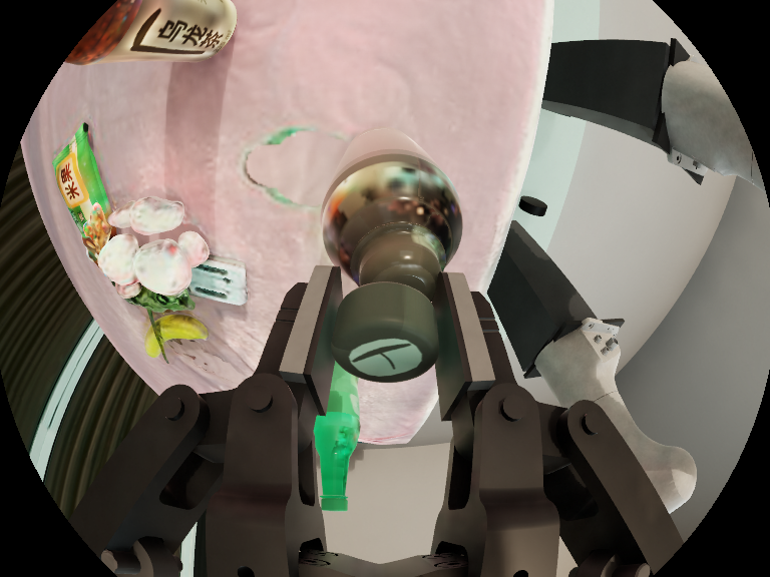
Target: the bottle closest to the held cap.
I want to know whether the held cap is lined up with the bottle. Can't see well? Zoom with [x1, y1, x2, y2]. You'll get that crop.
[290, 230, 440, 380]
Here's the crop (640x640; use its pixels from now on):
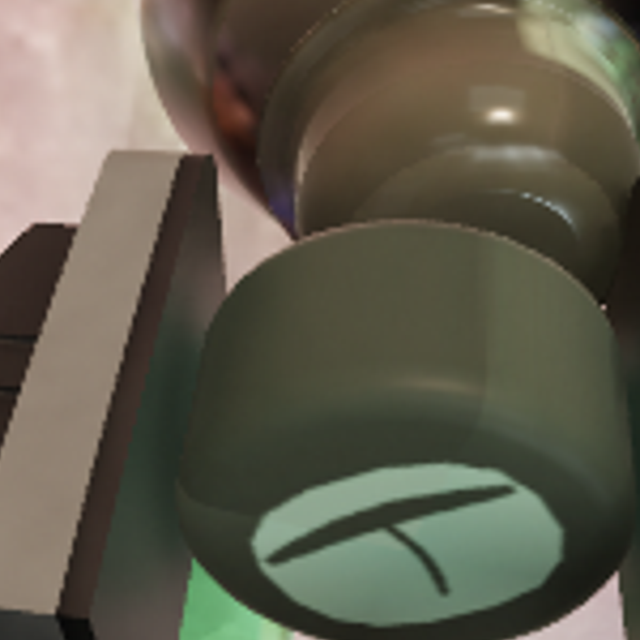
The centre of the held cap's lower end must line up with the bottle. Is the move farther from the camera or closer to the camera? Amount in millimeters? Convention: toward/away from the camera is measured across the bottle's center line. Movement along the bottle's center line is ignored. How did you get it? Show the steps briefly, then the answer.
Leading end at [414, 369], bottle at [483, 270]
Gap along the axis ≈ 4.0 mm
Pushed straight on, it lands at [410, 329]
Its miss has a component of 48.8 px farther from the camera
Scale that way ≈ 10.27 px/mm
Offset = 48.8 / 10.27 = 4.8 mm
Final answer: closer, 4.8 mm
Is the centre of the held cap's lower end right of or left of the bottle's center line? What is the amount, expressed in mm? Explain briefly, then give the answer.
Leading end at [414, 369], bottle at [483, 270]
Gap along the axis ≈ 4.0 mm
Pushed straight on, it lands at [410, 329]
Its miss has a component of 80.4 px left
Scale that way ≈ 14.04 px/mm
Offset = 80.4 / 14.04 = 5.7 mm
Final answer: left, 5.7 mm
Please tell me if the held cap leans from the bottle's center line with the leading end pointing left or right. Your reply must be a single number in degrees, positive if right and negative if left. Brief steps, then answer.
Leading end at [414, 369]
10 mm back along its center line: [412, 484]
If it were straight, that would be at [425, 482]
The difference has a component of 13.8 px left
At about 15.55 px/mm, that's 13.8 / 15.55 = 0.9 mm
Its back end leans asin(0.9 / 10) = 5° that way, so its leading end points right
Final answer: +5
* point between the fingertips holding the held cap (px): [418, 325]
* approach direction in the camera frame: [-0.07, -0.65, 0.76]
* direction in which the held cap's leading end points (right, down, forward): [0.02, -0.66, 0.75]
